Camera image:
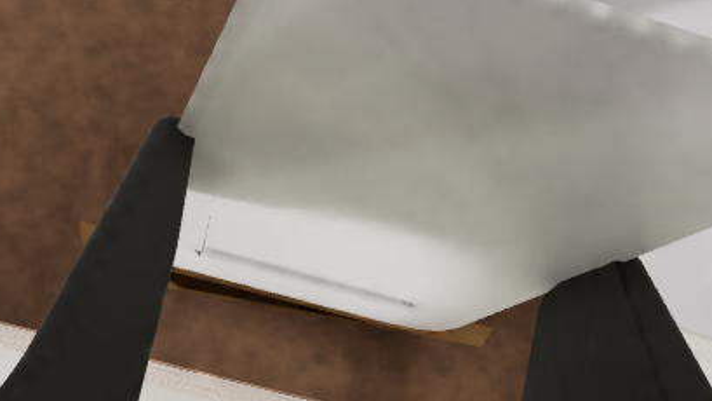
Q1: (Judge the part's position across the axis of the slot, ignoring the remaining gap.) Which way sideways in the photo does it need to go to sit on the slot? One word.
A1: right
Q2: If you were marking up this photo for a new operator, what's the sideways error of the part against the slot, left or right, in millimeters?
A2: Left, 1.8 mm
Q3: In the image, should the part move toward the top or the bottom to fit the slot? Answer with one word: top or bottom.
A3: top
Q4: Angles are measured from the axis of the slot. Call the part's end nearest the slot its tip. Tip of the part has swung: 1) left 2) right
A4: 1
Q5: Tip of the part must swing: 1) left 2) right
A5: 2
